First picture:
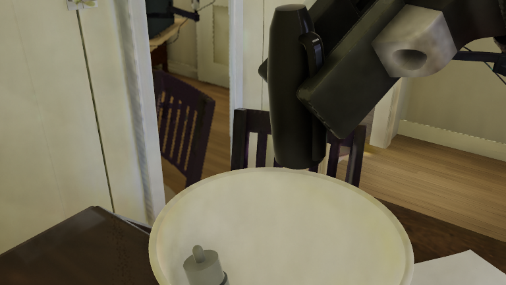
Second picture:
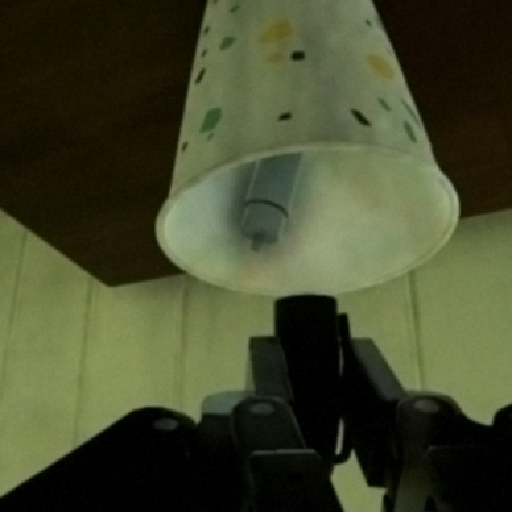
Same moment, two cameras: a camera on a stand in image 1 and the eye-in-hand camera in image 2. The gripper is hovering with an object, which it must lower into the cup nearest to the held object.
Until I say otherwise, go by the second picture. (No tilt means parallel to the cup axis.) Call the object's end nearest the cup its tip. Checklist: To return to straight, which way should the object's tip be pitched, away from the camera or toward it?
The tip should be pitched 8.2° away from the camera.
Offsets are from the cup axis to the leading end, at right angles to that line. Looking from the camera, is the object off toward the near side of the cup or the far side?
Near side
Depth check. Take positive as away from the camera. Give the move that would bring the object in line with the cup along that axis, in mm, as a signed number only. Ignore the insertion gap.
+9.4
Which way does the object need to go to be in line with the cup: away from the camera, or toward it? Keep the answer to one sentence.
It needs to go away from the camera.
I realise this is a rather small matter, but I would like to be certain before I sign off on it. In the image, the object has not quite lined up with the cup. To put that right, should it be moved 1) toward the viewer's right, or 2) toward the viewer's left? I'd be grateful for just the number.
1
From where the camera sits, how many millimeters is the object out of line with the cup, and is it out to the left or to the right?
1.4 mm, to the left
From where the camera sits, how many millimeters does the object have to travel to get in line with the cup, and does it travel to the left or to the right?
1.4 mm, to the right
